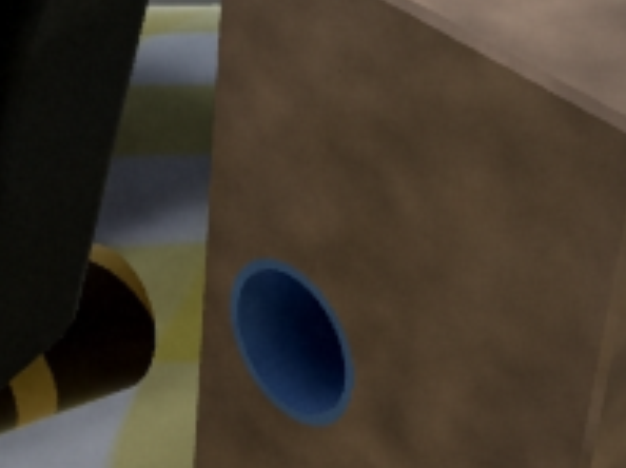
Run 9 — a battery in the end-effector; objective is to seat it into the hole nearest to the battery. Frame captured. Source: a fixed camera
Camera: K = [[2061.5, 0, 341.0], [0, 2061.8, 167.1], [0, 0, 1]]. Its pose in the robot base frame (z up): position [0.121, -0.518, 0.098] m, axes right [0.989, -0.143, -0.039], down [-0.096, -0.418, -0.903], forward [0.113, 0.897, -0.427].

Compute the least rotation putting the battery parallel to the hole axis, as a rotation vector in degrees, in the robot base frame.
[5, -7, -3]
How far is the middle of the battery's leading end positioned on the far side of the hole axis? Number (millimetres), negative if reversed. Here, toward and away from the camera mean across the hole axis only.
-4
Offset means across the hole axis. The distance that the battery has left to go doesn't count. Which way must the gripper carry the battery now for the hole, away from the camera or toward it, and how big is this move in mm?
Away from the camera, 4 mm.
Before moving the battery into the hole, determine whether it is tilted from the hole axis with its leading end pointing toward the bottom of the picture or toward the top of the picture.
down
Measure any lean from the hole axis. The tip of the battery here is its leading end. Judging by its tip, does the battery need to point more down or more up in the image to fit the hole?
up
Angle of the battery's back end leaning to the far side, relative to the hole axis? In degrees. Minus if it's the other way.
-8
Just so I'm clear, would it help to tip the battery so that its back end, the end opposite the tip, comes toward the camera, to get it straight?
No
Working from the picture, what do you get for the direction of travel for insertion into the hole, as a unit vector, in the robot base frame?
[0.81, 0.59, 0.00]
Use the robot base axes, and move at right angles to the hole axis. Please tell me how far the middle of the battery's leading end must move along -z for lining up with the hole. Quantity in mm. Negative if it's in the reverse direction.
+8
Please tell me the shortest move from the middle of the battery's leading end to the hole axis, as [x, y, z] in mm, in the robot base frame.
[0.8, -1.1, -8.2]
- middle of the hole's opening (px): (290, 342)
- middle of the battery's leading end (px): (121, 311)
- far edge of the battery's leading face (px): (82, 331)
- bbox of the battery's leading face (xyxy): [74, 241, 170, 380]
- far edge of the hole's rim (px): (250, 360)
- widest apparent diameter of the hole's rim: 157 px
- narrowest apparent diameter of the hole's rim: 90 px
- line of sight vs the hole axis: 55 degrees
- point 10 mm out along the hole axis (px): (189, 394)
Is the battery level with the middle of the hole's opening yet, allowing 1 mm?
no
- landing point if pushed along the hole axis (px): (272, 240)
